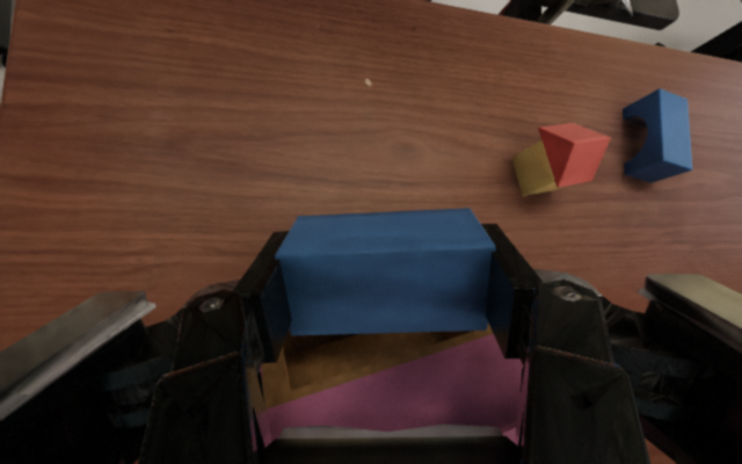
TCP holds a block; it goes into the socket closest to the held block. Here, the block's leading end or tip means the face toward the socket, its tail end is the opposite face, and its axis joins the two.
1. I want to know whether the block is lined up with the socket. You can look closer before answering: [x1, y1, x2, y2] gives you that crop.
[150, 94, 520, 464]
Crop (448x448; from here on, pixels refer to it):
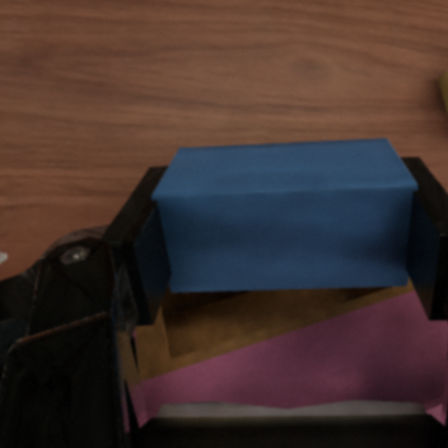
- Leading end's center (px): [286, 255]
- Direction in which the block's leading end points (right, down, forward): [0.06, 0.90, 0.42]
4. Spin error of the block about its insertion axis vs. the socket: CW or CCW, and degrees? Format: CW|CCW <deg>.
CW 22
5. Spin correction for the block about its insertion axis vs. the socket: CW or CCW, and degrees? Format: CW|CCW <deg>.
CCW 22
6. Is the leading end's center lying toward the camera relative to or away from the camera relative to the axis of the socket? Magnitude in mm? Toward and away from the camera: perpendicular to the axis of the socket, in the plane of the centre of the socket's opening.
Toward, 2.3 mm
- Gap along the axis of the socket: 10.6 mm
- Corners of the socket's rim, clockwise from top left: [154, 275], [337, 227], [394, 286], [168, 359]
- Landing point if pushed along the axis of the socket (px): [287, 285]
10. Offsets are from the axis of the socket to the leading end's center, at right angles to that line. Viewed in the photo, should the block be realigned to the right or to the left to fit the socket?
Left
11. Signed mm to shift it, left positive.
5.3 mm
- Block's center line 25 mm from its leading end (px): [282, 175]
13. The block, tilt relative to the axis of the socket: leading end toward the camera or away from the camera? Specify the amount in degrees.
0°
